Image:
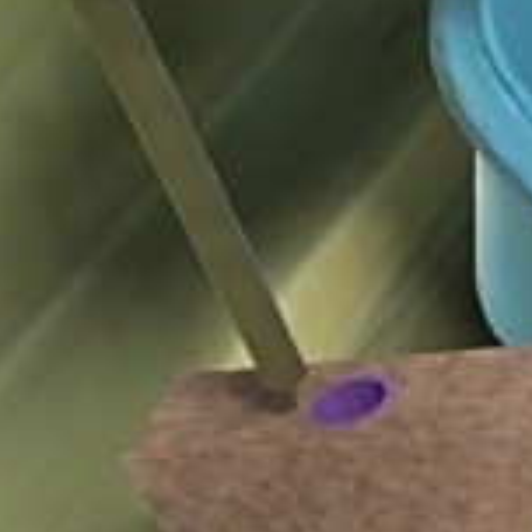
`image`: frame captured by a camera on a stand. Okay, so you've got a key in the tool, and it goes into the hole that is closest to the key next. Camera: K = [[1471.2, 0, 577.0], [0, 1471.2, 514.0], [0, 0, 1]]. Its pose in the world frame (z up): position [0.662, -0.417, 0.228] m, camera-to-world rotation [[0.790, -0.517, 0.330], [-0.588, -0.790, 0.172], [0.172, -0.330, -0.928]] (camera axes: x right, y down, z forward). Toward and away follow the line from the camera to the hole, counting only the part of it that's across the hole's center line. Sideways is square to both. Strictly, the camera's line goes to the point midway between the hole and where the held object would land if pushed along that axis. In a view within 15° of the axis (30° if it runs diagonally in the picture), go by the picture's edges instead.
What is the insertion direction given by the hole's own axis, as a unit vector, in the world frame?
[0.00, -0.63, -0.78]

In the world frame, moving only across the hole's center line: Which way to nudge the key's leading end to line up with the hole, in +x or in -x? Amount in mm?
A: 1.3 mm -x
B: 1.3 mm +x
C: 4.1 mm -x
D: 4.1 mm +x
D

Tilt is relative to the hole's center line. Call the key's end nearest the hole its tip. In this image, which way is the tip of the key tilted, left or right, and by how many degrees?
Right, 2 degrees

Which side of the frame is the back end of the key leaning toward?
Left

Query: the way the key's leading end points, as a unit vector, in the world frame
[0.04, -0.63, -0.77]
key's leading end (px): (286, 377)
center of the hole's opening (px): (350, 400)
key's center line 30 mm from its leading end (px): (145, 96)
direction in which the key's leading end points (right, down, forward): [0.27, 0.73, 0.62]
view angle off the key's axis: 61°
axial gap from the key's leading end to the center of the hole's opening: 4.1 mm
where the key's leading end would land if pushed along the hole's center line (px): (301, 411)
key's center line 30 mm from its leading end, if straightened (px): (159, 89)
